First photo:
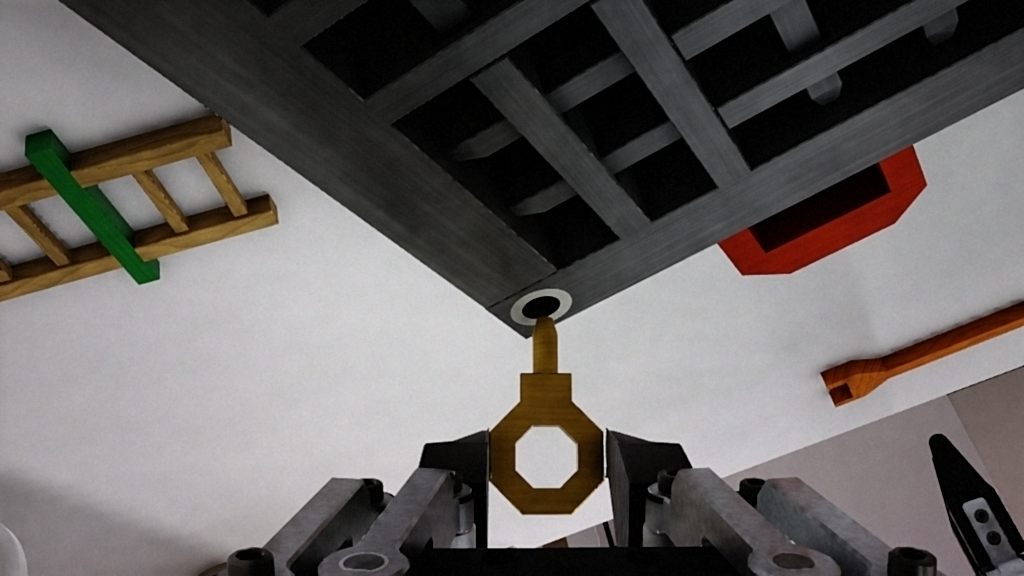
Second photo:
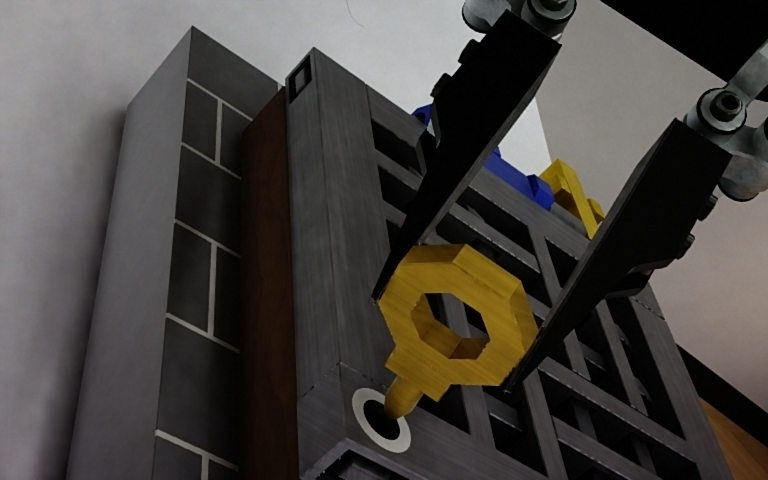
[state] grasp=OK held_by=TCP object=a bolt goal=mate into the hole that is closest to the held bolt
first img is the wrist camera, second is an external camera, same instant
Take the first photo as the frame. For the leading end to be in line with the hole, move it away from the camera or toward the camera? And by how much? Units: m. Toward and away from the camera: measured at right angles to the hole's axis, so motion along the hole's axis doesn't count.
Away, 0.0001 m

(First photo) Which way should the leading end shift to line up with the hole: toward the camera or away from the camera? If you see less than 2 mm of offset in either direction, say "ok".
ok

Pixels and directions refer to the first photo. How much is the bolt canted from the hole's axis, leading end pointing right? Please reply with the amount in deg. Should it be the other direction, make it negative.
15

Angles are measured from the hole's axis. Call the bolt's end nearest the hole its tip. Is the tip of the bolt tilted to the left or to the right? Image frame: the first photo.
The tip is tilted to the right.

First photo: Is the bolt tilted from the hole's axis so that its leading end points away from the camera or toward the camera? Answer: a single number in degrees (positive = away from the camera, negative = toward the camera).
-19
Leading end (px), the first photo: (544, 317)
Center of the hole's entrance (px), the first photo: (541, 307)
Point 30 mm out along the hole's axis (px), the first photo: (573, 418)
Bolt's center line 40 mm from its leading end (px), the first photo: (546, 490)
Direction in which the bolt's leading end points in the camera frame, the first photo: [0.00, -0.97, 0.22]
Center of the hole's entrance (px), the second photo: (381, 419)
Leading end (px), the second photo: (392, 411)
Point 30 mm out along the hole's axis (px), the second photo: (487, 327)
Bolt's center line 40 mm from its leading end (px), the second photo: (473, 290)
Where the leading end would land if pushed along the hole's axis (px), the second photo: (382, 420)
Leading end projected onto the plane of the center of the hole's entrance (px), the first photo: (541, 307)

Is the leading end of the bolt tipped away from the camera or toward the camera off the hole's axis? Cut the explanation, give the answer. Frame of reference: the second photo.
Away

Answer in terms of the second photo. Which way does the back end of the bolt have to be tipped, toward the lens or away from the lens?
Away from the lens
